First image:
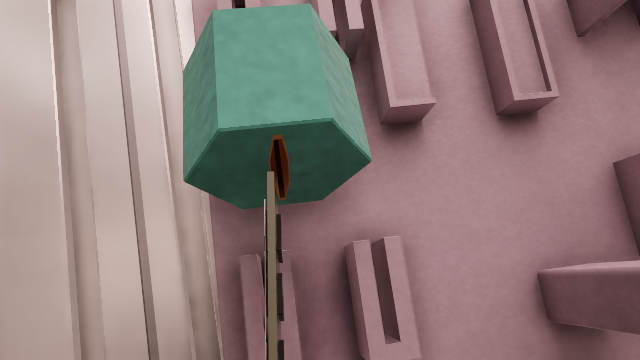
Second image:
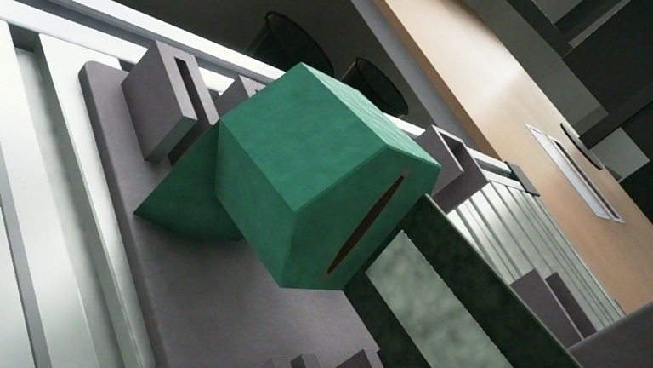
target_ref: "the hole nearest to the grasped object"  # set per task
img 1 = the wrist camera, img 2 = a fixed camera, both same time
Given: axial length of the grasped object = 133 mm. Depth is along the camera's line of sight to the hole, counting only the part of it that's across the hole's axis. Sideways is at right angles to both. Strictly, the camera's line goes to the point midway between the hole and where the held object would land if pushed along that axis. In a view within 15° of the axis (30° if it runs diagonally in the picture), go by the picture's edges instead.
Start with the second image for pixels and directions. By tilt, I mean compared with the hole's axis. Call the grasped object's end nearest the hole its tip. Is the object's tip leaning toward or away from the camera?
It's leaning away from the camera.
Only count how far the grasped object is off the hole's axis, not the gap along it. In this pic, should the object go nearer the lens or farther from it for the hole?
Farther
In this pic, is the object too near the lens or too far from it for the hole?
Too near
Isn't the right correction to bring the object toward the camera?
No
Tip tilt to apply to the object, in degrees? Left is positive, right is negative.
+4°
